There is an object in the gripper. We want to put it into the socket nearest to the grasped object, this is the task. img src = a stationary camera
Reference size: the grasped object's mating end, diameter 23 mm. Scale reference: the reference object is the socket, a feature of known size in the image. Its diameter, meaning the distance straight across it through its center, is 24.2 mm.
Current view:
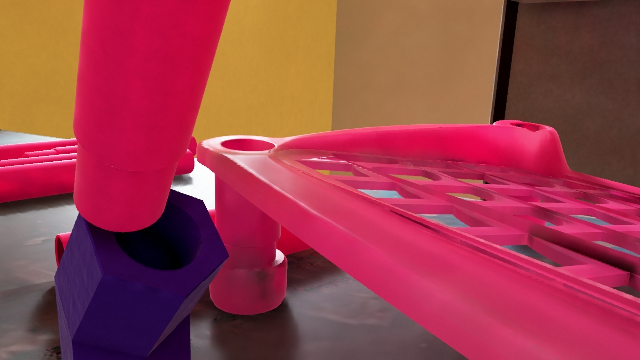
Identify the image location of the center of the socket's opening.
(159, 232)
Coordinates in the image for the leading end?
(120, 199)
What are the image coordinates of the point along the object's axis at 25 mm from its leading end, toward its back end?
(134, 129)
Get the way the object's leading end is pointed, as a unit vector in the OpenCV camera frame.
[-0.37, 0.68, 0.64]
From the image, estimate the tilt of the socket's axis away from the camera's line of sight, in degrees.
42
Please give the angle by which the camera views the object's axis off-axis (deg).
41
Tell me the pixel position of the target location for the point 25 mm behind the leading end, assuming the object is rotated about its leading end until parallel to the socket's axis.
(150, 132)
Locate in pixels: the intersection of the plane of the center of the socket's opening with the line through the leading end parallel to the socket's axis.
(116, 209)
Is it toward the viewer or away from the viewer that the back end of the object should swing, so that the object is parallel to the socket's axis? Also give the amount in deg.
3 degrees away
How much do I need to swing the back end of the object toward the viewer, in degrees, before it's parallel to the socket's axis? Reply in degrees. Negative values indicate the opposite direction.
-3
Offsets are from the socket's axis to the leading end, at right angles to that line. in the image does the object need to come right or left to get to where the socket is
right
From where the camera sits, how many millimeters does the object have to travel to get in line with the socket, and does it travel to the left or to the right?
12.7 mm, to the right
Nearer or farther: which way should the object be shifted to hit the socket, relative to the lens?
Nearer
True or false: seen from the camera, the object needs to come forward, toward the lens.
True
